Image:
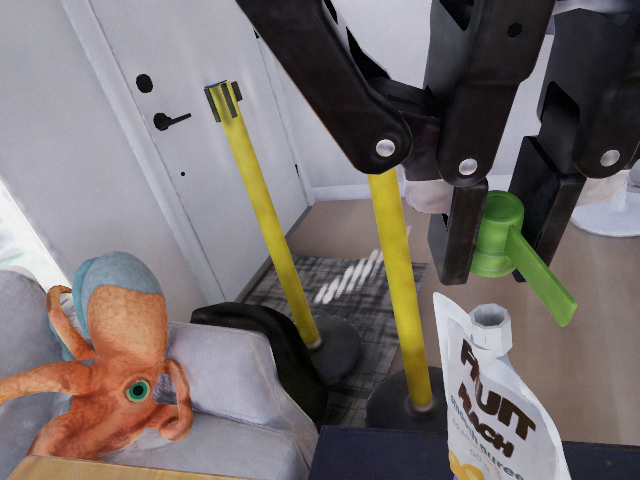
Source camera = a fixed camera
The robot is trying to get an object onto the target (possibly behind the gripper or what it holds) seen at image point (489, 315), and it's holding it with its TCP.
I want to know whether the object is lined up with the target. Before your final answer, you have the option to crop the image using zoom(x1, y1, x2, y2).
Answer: zoom(410, 160, 630, 380)
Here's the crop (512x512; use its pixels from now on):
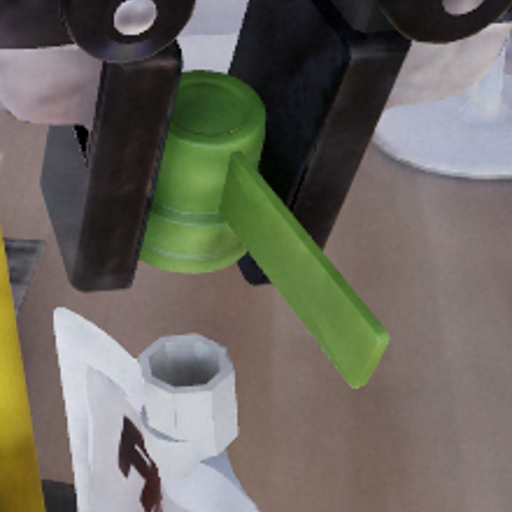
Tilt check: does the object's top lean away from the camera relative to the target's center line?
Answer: No
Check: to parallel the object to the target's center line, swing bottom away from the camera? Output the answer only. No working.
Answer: No
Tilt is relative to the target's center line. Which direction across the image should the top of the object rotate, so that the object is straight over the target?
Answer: Left
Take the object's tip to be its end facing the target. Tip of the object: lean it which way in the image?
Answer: Right
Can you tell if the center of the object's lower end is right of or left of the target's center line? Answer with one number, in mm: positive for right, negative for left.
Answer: 1.1
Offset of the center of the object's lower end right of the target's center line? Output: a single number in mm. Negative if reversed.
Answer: 1.1
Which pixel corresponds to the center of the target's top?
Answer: [185, 362]
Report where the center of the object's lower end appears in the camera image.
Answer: [180, 218]
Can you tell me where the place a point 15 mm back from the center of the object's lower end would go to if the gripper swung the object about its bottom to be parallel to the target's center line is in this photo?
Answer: [171, 116]
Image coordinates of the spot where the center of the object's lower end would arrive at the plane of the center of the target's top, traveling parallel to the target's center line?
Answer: [192, 356]
